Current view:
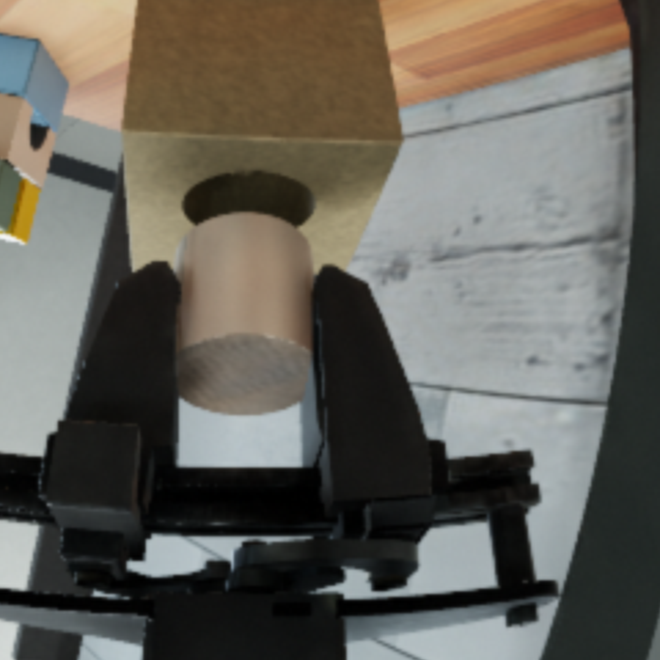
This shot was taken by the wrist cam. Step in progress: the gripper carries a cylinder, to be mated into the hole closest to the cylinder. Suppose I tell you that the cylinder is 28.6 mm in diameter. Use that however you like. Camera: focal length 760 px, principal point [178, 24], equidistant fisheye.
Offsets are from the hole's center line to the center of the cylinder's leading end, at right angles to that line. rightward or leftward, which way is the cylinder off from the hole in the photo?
leftward
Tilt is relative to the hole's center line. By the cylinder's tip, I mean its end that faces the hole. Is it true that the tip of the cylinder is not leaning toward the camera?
Yes
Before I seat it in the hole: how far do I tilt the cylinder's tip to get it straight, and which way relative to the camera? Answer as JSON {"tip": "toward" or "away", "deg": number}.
{"tip": "toward", "deg": 15.3}
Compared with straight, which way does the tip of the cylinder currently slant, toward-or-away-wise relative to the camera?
Away from the camera
